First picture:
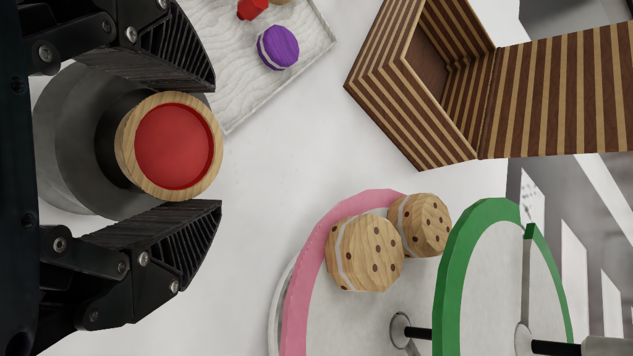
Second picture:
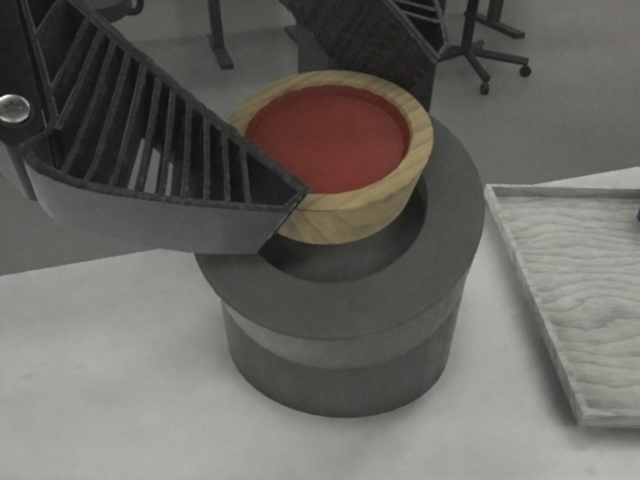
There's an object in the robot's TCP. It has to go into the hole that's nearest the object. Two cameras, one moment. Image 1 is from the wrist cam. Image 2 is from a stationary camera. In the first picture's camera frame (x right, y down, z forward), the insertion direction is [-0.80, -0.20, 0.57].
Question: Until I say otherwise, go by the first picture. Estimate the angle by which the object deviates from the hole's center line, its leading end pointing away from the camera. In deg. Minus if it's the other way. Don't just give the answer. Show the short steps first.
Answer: Leading end at [159, 147]
10 mm back along its center line: [170, 146]
If it were straight, that would be at [171, 150]
The difference has a component of 1.7 px towards the camera
At about 1.83 px/mm, that's 1.7 / 1.83 = 0.9 mm
Its rear end leans asin(0.9 / 10) = 5° that way, so its leading end points away from the camera
=> 5

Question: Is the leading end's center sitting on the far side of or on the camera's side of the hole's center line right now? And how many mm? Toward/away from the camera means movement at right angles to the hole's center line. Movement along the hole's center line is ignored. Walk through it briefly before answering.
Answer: The first picture: leading end at [159, 147], hole at [149, 142]
The second picture: leading end at [328, 180], hole at [332, 197]
Let g be the gap along the axis, d the offset away from the first picture's camera, and s the offset downward in the first picture
s ≈ 0.9 mm
In the first picture it looks 5.3 mm out along the axis: 0.52 g + 0.85 d = 5.3
In the second picture it looks 4.6 mm out along the axis: 0.55 g - 0.68 d - 0.47 s = 4.6
Solving: g = 9.6 mm, d = 0.4 mm
=> far side, 0.4 mm

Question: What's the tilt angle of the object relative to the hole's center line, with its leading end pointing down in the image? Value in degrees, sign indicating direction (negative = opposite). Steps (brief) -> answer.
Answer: Leading end at [159, 147]
10 mm back along its center line: [170, 146]
If it were straight, that would be at [171, 150]
The difference has a component of 2.9 px up in the image
At about 2.08 px/mm, that's 2.9 / 2.08 = 1.4 mm
Its rear end leans asin(1.4 / 10) = 8° that way, so its leading end points down in the image
=> 8
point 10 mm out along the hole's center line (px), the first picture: [160, 145]
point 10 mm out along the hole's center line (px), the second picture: [330, 177]
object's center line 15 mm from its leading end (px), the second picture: [326, 137]
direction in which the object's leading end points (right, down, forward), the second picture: [0.05, 0.62, 0.79]
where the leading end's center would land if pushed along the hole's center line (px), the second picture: [331, 199]
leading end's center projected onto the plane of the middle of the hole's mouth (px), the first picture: [149, 144]

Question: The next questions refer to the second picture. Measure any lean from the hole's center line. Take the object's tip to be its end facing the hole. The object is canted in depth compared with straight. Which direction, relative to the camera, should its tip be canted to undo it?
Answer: Away from the camera

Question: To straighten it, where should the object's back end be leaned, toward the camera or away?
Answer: It should be leaned toward the camera.

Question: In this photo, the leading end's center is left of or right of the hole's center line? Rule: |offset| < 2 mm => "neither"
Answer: neither
